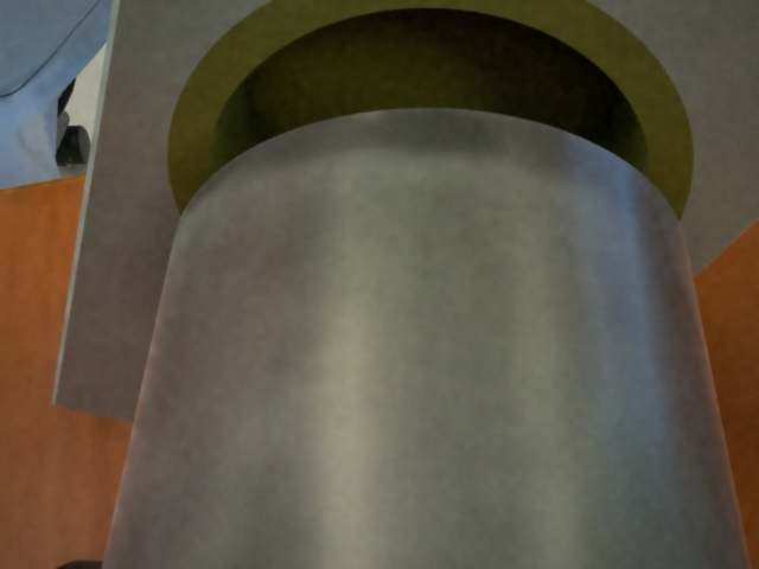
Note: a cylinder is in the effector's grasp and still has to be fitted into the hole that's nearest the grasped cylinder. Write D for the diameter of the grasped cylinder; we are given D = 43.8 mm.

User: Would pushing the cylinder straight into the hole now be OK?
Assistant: No. Tilt the cylinder's tail end 6 deg closer to the camera, pivoting on its leading end. Move the cylinder 3.5 mm farther from the camera. Then guide it straight in.
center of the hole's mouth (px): (424, 202)
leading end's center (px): (424, 290)
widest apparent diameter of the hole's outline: 441 px
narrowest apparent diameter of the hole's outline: 322 px
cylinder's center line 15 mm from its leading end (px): (422, 449)
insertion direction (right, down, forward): [0.06, -0.77, 0.64]
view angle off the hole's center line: 44 deg
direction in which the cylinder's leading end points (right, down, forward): [0.04, -0.83, 0.56]
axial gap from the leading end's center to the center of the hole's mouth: 14.6 mm
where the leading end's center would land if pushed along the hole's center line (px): (428, 177)
